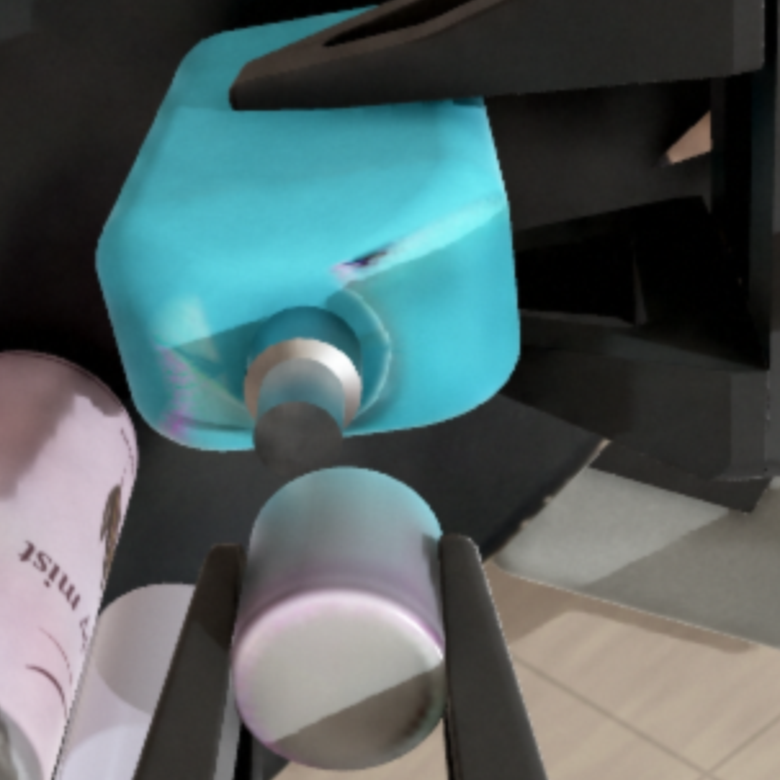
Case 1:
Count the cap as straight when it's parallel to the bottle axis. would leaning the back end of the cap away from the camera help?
yes
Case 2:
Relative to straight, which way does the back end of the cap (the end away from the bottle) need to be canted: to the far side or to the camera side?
Far side
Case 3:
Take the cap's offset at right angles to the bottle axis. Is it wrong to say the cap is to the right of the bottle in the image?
No
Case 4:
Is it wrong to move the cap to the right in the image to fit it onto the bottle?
Yes
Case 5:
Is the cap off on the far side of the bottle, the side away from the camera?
Yes
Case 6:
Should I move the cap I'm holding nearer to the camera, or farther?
I should move it nearer.
